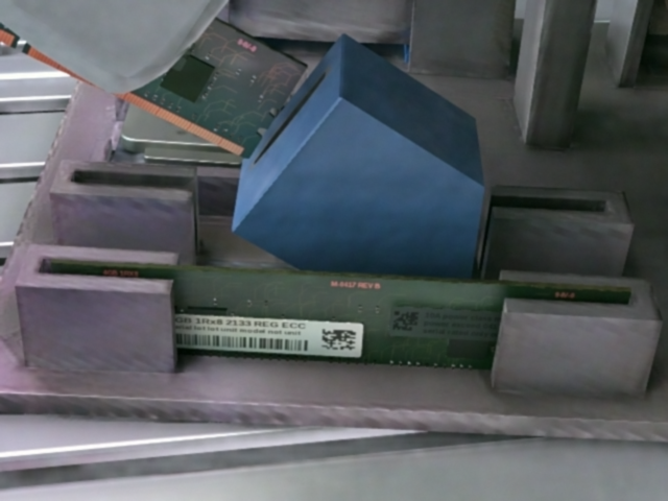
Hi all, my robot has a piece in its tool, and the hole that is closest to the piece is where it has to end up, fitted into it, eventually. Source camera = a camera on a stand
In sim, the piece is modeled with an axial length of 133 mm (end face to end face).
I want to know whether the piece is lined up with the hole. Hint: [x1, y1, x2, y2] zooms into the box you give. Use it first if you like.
[180, 30, 370, 220]
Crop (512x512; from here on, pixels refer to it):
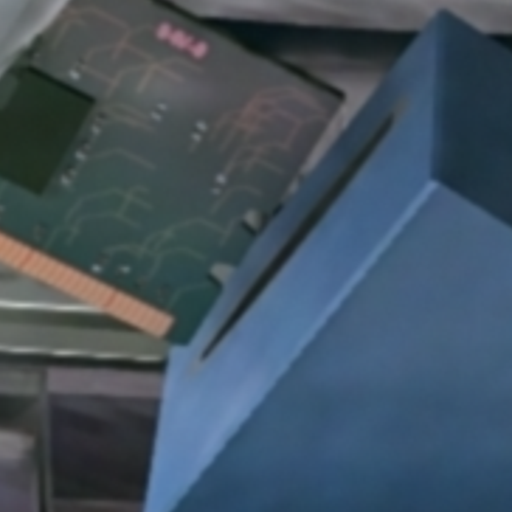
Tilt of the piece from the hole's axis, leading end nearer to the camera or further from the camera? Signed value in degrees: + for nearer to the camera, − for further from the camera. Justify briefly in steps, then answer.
If it were straight, the piece would be seen about 76° from end-on
It's seen about 79° from end-on
Its rear end leans 79 - 76 = 3° further from the camera, so its leading end points nearer to the camera
Answer: +3
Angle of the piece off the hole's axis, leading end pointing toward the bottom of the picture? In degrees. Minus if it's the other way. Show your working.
Leading end at (263, 225)
20 mm back along its center line: (65, 125)
If it were straight, that would be at (75, 110)
The difference has a component of 18.2 px toward the bottom of the picture
At about 11.29 px/mm, that's 18.2 / 11.29 = 1.6 mm
Its rear end leans asin(1.6 / 20) = 5° that way, so its leading end points toward the top of the picture
Answer: -5
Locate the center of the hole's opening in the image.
(294, 242)
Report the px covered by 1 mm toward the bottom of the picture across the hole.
11.0
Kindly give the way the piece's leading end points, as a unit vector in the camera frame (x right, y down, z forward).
[0.87, 0.41, 0.29]
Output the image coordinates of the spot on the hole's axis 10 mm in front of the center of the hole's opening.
(201, 186)
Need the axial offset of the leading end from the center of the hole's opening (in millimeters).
3.3
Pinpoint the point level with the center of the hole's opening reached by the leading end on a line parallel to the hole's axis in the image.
(293, 243)
